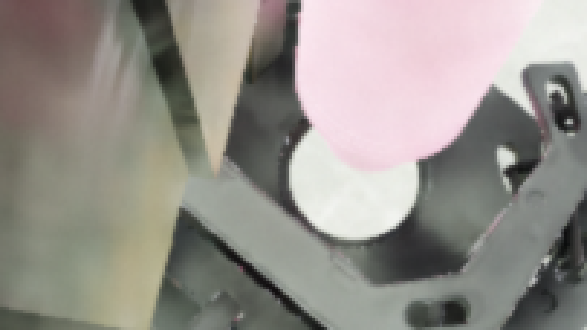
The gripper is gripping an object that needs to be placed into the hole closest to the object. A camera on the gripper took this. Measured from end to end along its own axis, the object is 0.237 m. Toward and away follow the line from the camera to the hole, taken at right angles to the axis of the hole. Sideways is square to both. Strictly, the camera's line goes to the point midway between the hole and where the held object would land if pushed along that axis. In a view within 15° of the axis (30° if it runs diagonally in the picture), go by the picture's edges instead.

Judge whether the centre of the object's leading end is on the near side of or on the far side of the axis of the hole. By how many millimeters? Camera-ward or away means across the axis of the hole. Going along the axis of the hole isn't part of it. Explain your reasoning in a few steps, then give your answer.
Bottom at [367, 134], hole at [354, 171]
Gap along the axis ≈ 11.2 mm
Pushed straight in, it lands at [361, 149]
Its miss has a component of 23.3 px to the far side
Scale that way ≈ 4.57 px/mm
Offset = 23.3 / 4.57 = 5.1 mm
So: far side, 5.1 mm
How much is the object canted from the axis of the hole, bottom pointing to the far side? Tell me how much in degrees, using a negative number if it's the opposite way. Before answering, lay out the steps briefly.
Bottom at [367, 134]
50 mm back along its center line: [396, 49]
If it were straight, that would be at [403, 47]
The difference has a component of 4.5 px to the near side
At about 5.66 px/mm, that's 4.5 / 5.66 = 0.8 mm
Its rear end leans asin(0.8 / 50) = 1° that way, so its bottom points to the far side
So: 1
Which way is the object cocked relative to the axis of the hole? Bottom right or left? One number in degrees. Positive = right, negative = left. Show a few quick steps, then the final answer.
Bottom at [367, 134]
50 mm back along its center line: [396, 49]
If it were straight, that would be at [403, 47]
The difference has a component of 5.9 px left
At about 6.11 px/mm, that's 5.9 / 6.11 = 1.0 mm
Its rear end leans asin(1.0 / 50) = 1° that way, so its bottom points right
So: 1
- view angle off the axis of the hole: 16 degrees
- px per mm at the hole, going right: 4.8
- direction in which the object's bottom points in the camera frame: [-0.12, 0.32, 0.94]
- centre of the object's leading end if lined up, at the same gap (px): [360, 157]
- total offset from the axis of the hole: 5.1 mm
